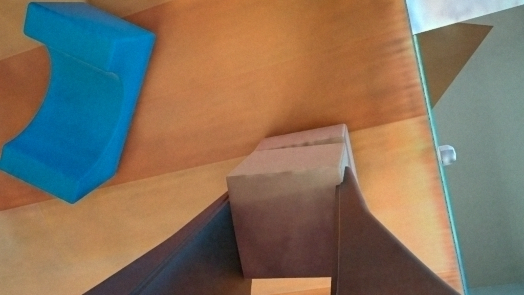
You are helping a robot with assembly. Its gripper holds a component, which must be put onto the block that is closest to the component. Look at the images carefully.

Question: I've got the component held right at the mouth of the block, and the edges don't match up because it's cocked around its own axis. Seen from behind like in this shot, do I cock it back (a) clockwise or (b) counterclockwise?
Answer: b
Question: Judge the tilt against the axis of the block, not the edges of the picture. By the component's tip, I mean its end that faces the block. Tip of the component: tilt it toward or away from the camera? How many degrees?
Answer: Toward, 5°
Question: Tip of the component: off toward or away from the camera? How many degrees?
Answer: Away, 5°
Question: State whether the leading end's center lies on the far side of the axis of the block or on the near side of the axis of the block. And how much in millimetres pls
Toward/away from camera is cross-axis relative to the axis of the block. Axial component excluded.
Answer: 0.3 mm to the far side
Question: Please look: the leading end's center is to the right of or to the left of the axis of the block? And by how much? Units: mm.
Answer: 0.4 mm left
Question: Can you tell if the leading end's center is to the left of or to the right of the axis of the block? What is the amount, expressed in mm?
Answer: 0.4 mm left
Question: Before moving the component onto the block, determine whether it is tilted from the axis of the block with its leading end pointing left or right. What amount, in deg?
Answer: 2 degrees right
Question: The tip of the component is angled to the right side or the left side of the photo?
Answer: It is angled to the right side.
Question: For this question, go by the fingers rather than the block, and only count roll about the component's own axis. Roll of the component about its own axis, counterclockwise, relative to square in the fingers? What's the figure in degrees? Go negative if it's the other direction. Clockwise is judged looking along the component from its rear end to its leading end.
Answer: -5
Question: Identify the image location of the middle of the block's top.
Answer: [306, 185]
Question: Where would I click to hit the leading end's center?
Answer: [303, 191]
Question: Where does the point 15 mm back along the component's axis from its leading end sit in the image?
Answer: [296, 207]
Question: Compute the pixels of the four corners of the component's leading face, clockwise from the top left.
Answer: [252, 151], [345, 142], [355, 232], [265, 236]
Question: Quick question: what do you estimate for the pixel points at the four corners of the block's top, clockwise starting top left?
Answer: [250, 151], [345, 134], [362, 220], [271, 231]
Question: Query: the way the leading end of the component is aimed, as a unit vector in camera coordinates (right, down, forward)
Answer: [0.22, -0.21, 0.95]
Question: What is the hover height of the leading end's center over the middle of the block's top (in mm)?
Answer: 4.1
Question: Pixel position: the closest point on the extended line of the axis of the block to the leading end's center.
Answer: [305, 190]
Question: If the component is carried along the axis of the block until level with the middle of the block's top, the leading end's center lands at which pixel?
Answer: [305, 186]
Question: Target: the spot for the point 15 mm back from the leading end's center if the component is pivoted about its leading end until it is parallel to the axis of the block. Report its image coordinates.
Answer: [297, 212]
